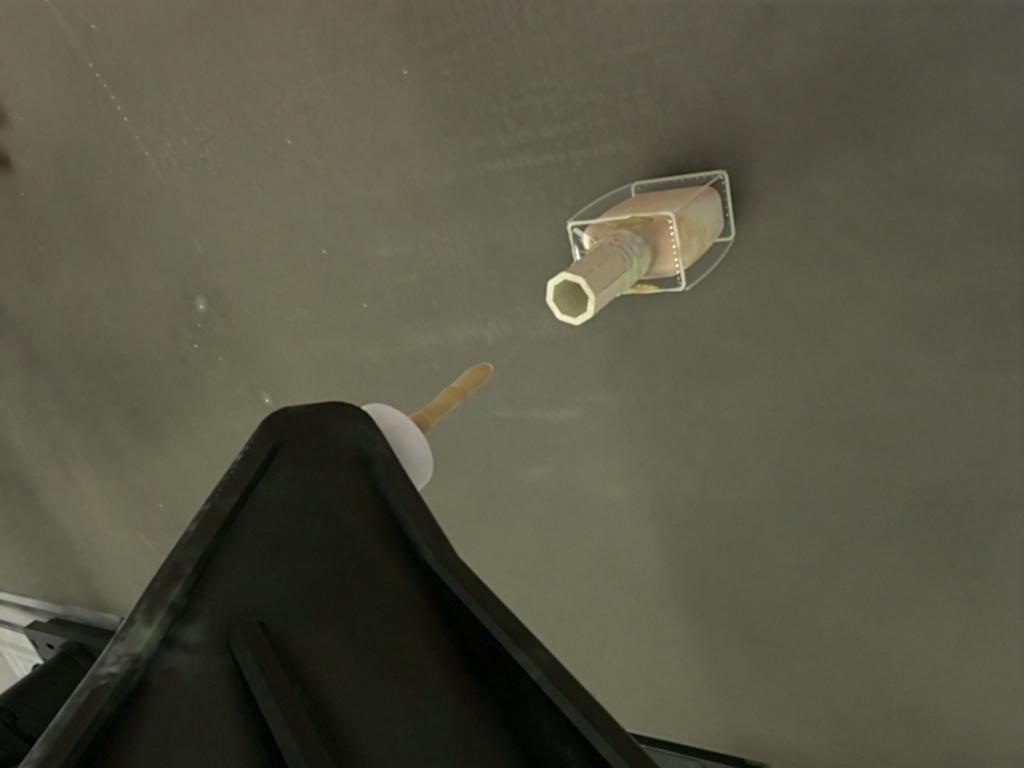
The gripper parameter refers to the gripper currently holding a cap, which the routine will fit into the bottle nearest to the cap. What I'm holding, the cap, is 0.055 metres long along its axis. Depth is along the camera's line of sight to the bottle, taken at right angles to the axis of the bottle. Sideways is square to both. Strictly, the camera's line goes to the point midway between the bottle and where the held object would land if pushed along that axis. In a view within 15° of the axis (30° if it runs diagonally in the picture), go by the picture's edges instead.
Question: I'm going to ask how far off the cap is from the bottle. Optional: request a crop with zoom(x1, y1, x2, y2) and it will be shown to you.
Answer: zoom(380, 270, 690, 580)
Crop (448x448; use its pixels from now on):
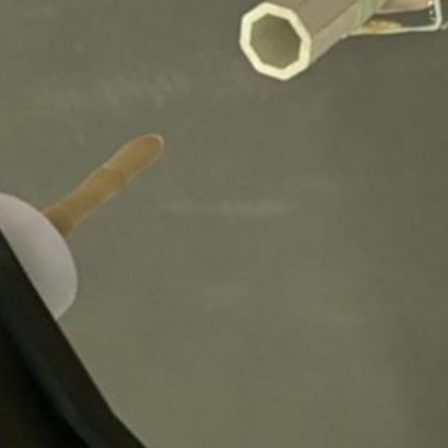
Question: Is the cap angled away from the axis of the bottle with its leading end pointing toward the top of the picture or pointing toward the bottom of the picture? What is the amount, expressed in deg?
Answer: 1 degree up
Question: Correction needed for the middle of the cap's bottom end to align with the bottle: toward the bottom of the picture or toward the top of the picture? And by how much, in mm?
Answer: 0.3 mm up
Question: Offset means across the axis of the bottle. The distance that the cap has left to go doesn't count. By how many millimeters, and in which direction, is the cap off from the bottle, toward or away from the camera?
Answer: 4.5 mm away from the camera
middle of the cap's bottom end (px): (154, 140)
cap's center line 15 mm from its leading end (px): (84, 199)
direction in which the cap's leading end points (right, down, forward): [0.50, -0.46, 0.74]
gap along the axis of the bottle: 26.1 mm
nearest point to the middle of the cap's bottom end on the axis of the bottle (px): (174, 121)
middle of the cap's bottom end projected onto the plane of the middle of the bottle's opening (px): (255, 60)
